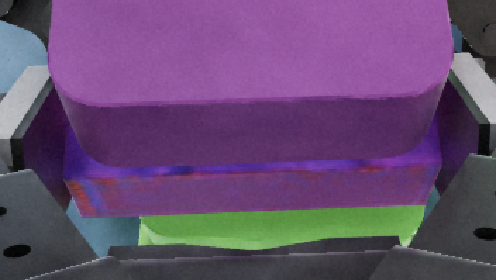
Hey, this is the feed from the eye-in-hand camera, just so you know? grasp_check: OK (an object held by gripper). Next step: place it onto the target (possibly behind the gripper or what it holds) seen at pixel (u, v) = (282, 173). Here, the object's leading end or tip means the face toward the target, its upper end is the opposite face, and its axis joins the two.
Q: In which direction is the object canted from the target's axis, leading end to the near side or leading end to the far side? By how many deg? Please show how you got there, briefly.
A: Leading end at (253, 135)
30 mm back along its center line: (250, 56)
If it were straight, that would be at (249, 73)
The difference has a component of 17.1 px to the far side
At about 5.58 px/mm, that's 17.1 / 5.58 = 3.1 mm
Its upper end leans asin(3.1 / 30) = 6° that way, so its leading end points to the near side
Answer: 6° to the near side
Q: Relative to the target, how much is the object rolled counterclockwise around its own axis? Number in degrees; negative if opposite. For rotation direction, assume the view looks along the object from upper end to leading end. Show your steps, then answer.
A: Across its leading end, its midline runs from (85, 141) to (417, 130)
Matched to the target, that would run from (86, 130) to (418, 141)
So it's rolled about 4° counterclockwise
Answer: 4
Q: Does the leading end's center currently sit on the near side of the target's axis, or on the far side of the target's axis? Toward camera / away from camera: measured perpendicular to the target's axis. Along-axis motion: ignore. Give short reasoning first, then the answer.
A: Leading end at (253, 135), target at (282, 173)
Gap along the axis ≈ 18.2 mm
Pushed straight on, it lands at (254, 165)
Its miss has a component of 8.9 px to the far side
Scale that way ≈ 4.51 px/mm
Offset = 8.9 / 4.51 = 2.0 mm
Answer: far side
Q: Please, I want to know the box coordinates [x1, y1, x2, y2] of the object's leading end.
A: [80, 60, 427, 219]
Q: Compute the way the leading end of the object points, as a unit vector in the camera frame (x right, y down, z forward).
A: [-0.02, 0.48, 0.88]
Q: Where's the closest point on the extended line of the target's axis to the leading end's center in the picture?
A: (283, 145)
